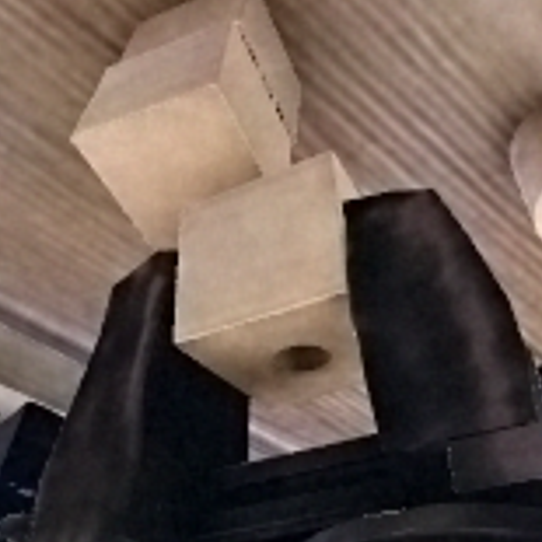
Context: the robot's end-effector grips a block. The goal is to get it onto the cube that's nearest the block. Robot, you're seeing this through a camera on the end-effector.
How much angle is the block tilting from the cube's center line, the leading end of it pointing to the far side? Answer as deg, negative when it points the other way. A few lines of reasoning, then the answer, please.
Leading end at (291, 226)
20 mm back along its center line: (297, 320)
If it were straight, that would be at (287, 304)
The difference has a component of 16.5 px to the far side
At about 4.25 px/mm, that's 16.5 / 4.25 = 3.9 mm
Its back end leans asin(3.9 / 20) = 11° that way, so its leading end points to the near side
Answer: -11
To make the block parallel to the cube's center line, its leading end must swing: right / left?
right
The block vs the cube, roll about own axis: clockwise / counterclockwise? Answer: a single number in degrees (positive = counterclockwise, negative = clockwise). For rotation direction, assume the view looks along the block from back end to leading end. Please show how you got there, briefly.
Across its leading end, its midline runs from (223, 250) to (365, 201)
Matched to the cube, that would run from (221, 248) to (367, 204)
So it's rolled about 3° counterclockwise
Answer: 3
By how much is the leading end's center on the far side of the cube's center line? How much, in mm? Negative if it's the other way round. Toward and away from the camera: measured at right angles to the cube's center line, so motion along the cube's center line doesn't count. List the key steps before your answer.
Leading end at (291, 226), cube at (183, 180)
Gap along the axis ≈ 7.1 mm
Pushed straight on, it lands at (293, 203)
Its miss has a component of 3.5 px to the far side
Scale that way ≈ 4.28 px/mm
Offset = 3.5 / 4.28 = 0.8 mm
Answer: 0.8
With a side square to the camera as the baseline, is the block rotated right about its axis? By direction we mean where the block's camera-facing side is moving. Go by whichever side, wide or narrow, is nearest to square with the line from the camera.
no
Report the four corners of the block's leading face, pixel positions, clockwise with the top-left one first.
(177, 204), (331, 145), (393, 246), (261, 288)
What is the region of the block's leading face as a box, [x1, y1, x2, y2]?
[177, 145, 393, 288]
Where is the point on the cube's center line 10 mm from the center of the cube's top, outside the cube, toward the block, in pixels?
(174, 213)
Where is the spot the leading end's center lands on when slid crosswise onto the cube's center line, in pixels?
(177, 203)
